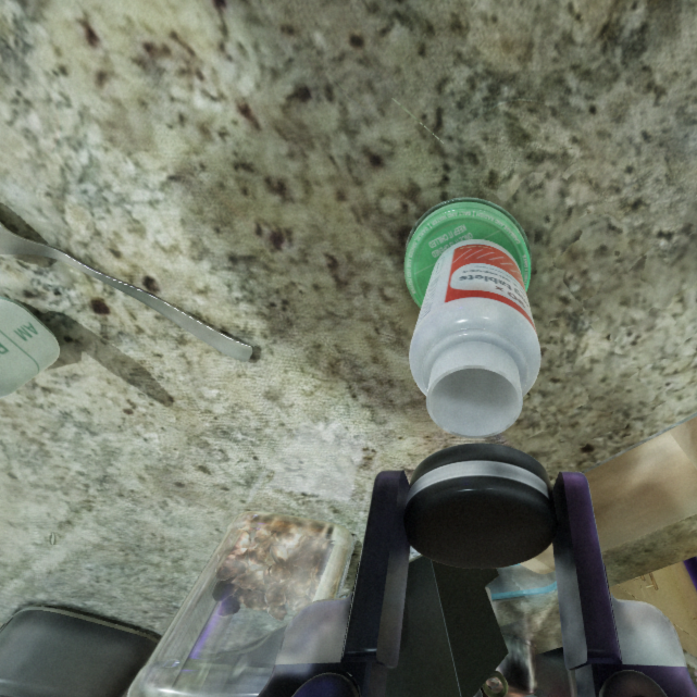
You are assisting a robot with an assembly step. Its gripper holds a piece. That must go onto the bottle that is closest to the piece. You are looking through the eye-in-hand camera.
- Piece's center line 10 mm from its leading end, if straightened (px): (480, 519)
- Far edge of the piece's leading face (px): (480, 524)
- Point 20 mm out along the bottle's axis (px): (473, 451)
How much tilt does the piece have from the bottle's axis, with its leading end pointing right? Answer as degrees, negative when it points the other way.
1
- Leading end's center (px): (480, 487)
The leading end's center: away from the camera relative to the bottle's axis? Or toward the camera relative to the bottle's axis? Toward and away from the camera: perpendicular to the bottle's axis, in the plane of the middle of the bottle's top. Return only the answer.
Away
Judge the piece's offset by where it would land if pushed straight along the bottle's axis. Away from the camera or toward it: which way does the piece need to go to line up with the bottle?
toward
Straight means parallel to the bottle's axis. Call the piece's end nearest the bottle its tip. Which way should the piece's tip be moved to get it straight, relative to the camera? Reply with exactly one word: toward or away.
away
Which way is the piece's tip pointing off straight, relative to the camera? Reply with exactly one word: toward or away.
toward
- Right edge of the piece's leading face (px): (549, 488)
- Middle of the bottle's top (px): (474, 404)
